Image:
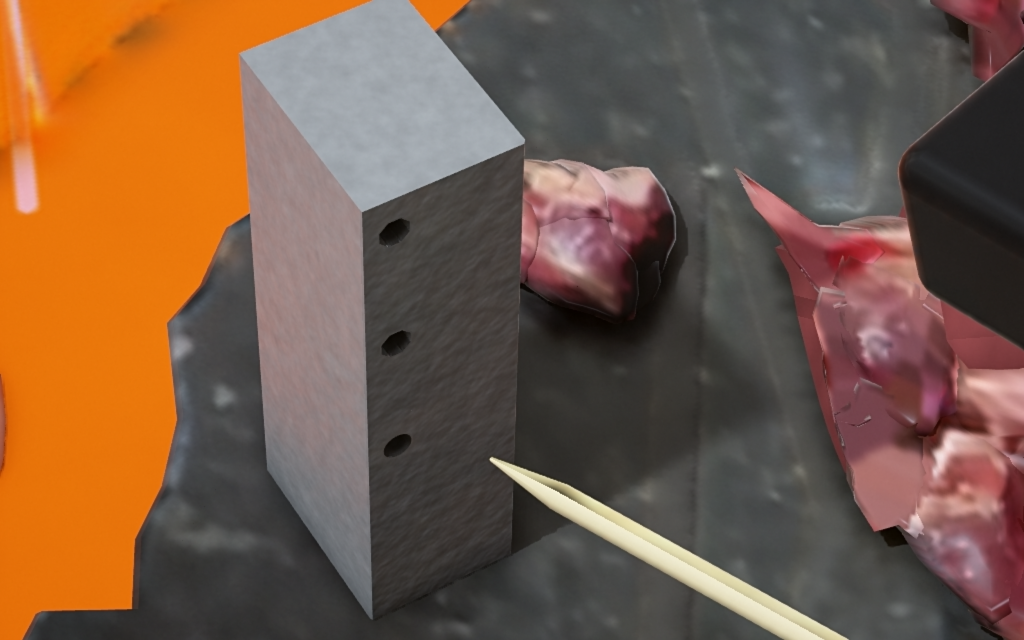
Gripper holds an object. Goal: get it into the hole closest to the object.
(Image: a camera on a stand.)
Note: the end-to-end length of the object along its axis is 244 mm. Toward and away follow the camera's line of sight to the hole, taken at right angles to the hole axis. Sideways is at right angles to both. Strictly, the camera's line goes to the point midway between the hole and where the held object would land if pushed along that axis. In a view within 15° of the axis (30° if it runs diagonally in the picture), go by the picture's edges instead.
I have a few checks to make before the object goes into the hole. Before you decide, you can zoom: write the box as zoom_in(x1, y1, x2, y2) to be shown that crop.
zoom_in(290, 280, 650, 640)
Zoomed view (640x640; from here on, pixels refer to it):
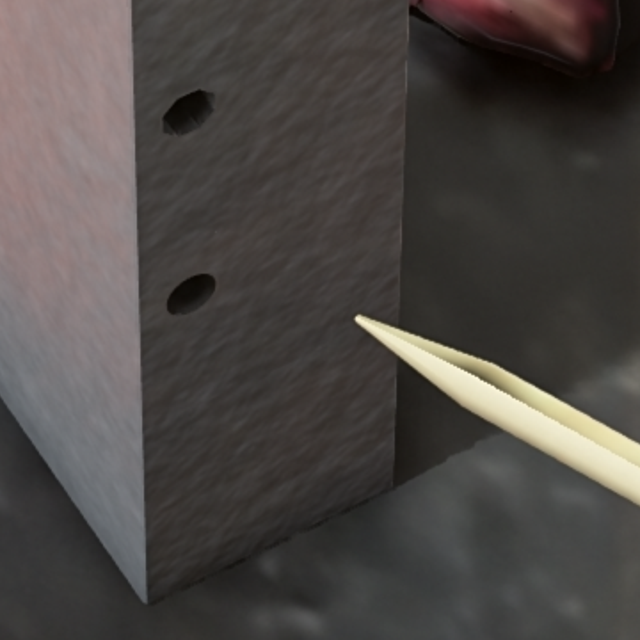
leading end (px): (357,318)
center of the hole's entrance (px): (188,113)
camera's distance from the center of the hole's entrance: 51.9 cm
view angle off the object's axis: 54°
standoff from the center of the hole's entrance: 29 mm
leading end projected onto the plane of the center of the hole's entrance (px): (206,118)
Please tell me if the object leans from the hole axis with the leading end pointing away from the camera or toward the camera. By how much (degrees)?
away, 7°
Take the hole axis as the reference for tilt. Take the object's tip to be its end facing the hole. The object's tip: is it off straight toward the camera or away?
Away, by 7°.
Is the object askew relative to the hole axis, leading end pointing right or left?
left
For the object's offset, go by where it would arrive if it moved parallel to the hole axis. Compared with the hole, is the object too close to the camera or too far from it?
Too far
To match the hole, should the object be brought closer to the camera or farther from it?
Closer
